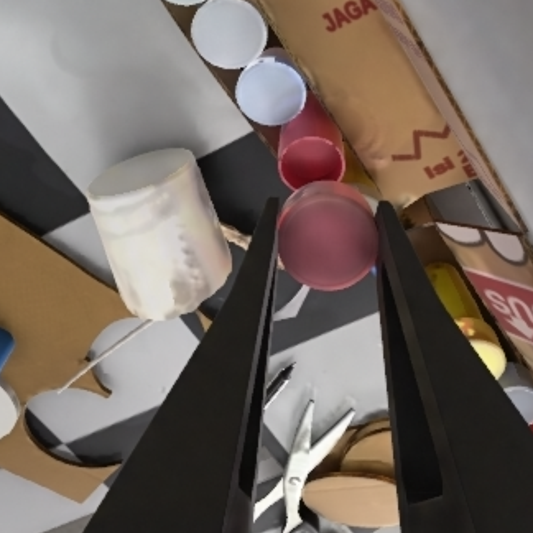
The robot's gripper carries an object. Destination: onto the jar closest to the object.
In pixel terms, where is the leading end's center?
[326, 226]
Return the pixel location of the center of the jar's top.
[311, 166]
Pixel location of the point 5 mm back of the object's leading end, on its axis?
[327, 235]
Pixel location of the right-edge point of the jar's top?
[345, 164]
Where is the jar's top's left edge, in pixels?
[278, 168]
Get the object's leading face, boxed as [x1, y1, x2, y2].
[278, 179, 375, 272]
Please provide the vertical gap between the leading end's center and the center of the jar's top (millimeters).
28.2 mm
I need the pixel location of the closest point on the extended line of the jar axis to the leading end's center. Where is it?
[313, 217]
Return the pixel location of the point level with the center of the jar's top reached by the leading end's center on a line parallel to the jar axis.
[322, 174]
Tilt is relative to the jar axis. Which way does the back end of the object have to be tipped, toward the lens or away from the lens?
Away from the lens
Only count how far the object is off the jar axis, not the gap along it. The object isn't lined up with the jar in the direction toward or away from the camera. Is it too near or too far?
Too far
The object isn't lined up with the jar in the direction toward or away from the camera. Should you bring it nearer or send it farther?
Nearer
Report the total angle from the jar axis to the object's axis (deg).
11°
